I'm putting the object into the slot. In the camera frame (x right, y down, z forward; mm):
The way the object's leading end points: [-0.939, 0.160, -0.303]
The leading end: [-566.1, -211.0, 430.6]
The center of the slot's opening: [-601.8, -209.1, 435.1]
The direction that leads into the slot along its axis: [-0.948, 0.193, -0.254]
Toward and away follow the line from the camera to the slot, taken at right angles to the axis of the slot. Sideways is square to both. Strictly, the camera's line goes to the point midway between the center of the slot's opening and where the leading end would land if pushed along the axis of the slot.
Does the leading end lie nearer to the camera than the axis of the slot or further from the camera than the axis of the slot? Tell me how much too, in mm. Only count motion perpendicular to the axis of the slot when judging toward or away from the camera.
14.2 mm nearer
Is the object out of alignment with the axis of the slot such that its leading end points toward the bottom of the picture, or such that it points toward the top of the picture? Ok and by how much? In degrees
3 degrees up
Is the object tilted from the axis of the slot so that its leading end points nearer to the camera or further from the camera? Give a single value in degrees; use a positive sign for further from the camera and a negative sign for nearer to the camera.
-2
